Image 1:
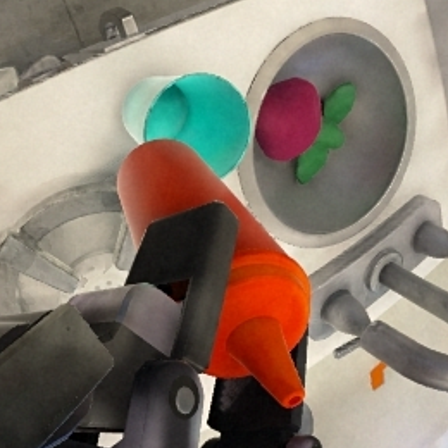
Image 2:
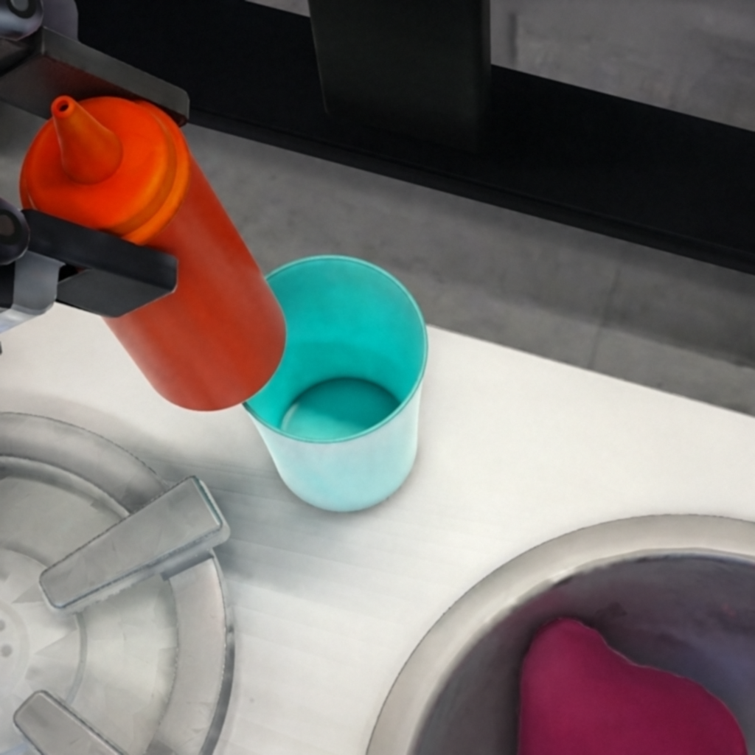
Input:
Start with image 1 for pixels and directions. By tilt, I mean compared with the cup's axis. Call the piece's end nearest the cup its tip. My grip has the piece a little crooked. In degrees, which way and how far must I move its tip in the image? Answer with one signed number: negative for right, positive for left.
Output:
5°
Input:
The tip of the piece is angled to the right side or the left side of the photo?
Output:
It is angled to the right side.
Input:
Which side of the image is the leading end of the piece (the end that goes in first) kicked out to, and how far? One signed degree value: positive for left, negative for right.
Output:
-5°
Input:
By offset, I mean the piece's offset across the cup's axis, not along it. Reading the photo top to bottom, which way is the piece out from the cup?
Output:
Toward the bottom
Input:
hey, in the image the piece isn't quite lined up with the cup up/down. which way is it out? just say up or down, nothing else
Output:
down
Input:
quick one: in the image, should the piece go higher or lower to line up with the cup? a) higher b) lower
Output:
a
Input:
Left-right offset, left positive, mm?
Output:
19.0 mm
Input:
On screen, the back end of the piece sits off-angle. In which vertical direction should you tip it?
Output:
Up
